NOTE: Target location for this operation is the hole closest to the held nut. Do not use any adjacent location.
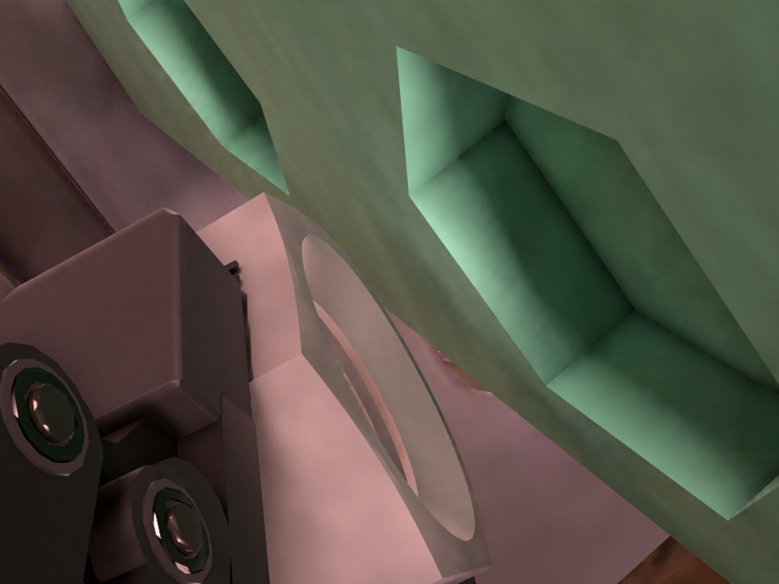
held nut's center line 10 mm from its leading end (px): (291, 437)
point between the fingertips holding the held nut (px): (258, 400)

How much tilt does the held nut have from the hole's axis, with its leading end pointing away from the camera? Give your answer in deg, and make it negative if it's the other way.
-20

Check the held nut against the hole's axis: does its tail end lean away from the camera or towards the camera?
away
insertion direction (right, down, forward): [0.77, -0.62, 0.14]
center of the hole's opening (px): (571, 296)
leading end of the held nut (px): (392, 383)
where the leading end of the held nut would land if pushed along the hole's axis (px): (500, 293)

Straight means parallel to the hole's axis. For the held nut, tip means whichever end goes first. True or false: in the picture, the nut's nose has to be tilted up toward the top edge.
True

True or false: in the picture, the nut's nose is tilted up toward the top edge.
False
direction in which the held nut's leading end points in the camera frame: [0.85, -0.47, -0.22]

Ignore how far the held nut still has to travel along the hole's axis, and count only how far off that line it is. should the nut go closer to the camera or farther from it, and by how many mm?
closer to the camera, 12.9 mm

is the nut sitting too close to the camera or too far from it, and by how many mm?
too far from the camera, 12.9 mm
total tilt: 23 degrees
